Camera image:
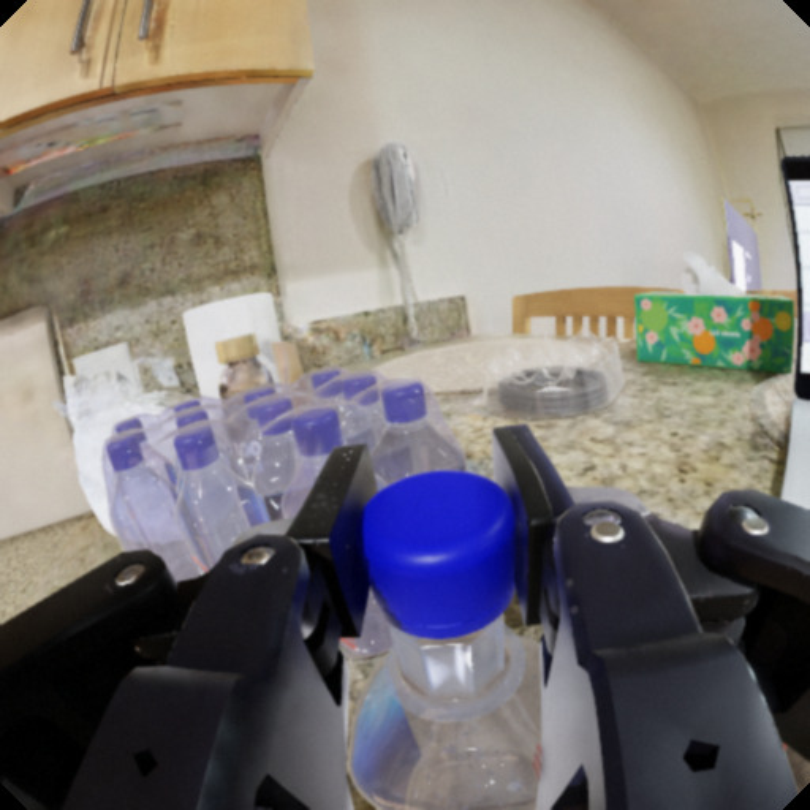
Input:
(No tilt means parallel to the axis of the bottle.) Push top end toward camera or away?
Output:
away
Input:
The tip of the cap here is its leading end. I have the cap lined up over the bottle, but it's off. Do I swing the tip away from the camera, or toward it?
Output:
Toward the camera.
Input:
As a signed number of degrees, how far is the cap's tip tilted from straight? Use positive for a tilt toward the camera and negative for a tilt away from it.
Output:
-3°
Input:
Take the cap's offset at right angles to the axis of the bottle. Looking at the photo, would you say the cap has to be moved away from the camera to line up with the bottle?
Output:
No
